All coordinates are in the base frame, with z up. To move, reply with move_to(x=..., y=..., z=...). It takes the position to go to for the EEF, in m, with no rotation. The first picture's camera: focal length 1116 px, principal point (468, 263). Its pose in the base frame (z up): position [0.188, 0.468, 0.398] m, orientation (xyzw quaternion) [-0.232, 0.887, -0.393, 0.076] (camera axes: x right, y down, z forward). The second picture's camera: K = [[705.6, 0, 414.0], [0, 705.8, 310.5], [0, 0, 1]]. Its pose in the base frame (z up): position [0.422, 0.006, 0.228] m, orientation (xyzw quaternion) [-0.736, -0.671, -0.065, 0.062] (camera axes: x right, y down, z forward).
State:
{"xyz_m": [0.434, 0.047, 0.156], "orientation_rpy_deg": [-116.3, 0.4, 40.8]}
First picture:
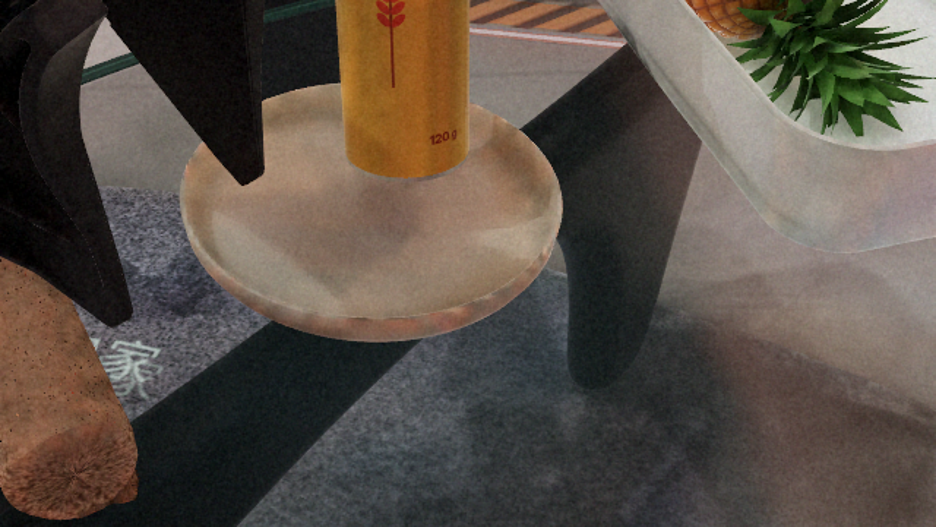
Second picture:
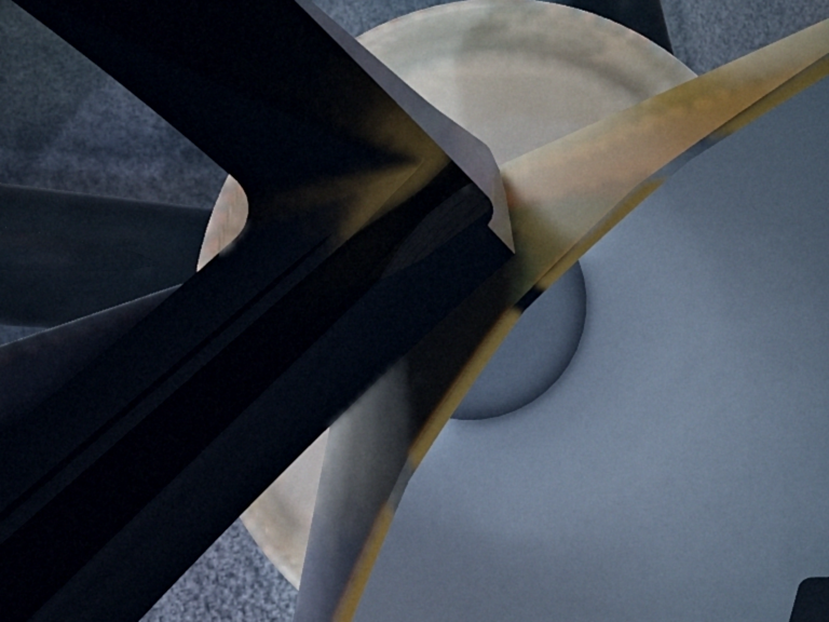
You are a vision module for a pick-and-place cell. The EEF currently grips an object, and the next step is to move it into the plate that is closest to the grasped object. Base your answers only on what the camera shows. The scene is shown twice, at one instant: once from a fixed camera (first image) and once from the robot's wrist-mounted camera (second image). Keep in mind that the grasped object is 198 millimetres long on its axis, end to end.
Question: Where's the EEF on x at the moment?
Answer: 0.434 m
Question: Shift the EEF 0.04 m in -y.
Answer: move_to(x=0.434, y=0.007, z=0.156)
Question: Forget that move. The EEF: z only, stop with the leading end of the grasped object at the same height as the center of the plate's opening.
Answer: move_to(x=0.434, y=0.047, z=0.142)
